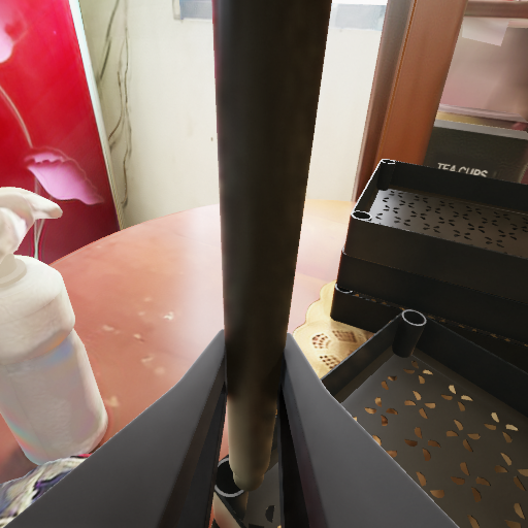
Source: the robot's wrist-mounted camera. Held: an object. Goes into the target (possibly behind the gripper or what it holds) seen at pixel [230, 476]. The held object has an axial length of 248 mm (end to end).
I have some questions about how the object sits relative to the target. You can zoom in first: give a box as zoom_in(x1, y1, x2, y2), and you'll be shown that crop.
zoom_in(190, 400, 300, 510)
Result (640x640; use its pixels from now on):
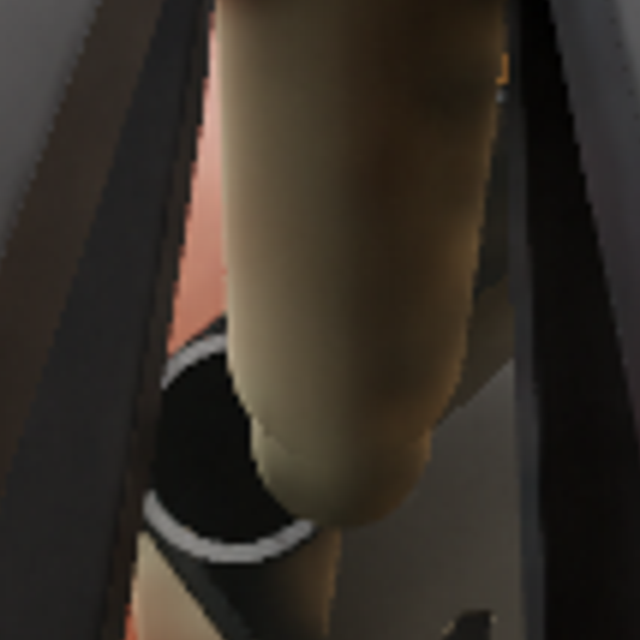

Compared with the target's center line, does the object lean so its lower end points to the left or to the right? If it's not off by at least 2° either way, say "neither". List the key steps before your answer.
Lower end at (341, 432)
50 mm back along its center line: (357, 107)
If it were straight, that would be at (373, 26)
The difference has a component of 13.5 px to the left
At about 16.23 px/mm, that's 13.5 / 16.23 = 0.8 mm
Its tail end leans asin(0.8 / 50) = 1° that way, so its lower end points to the right
Final answer: neither

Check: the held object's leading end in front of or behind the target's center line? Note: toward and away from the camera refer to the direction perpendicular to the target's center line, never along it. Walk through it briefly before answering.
Lower end at (341, 432), target at (238, 443)
Gap along the axis ≈ 5.7 mm
Pushed straight in, it lands at (338, 470)
Its miss has a component of 23.9 px toward the viewer
Scale that way ≈ 13.55 px/mm
Offset = 23.9 / 13.55 = 1.8 mm
Final answer: In front

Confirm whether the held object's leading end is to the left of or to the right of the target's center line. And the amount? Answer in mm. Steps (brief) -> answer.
Lower end at (341, 432), target at (238, 443)
Gap along the axis ≈ 5.7 mm
Pushed straight in, it lands at (338, 470)
Its miss has a component of 101.5 px to the right
Scale that way ≈ 12.88 px/mm
Offset = 101.5 / 12.88 = 7.9 mm
Final answer: Right, 7.9 mm

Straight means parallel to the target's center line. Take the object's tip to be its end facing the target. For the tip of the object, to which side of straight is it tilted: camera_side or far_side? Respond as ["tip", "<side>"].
["tip", "far_side"]

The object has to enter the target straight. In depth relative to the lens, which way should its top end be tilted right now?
Away from the lens
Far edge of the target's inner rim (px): (244, 352)
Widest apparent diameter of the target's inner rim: 190 px
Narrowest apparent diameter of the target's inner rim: 178 px
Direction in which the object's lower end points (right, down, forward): [-0.05, 0.77, 0.64]
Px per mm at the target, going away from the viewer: 13.4
